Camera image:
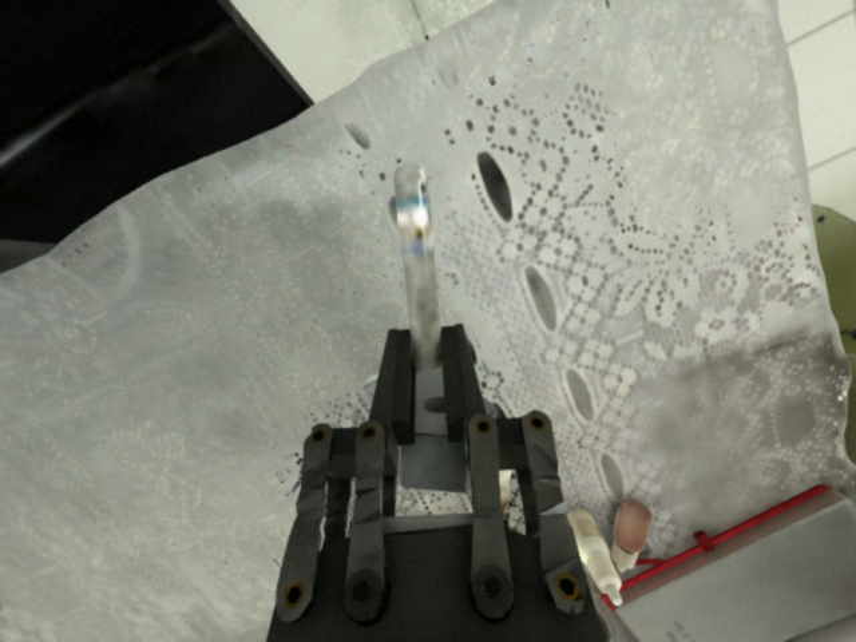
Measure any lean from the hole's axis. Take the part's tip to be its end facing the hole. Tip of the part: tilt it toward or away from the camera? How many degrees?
Toward, 4.1°

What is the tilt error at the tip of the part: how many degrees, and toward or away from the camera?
4.1° away from the camera

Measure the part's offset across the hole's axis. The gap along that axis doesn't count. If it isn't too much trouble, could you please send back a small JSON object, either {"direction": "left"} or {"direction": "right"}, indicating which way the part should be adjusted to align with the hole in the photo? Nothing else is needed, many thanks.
{"direction": "right"}

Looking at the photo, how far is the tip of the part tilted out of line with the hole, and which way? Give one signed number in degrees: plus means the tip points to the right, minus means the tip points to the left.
4.4°

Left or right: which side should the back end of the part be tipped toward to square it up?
Right
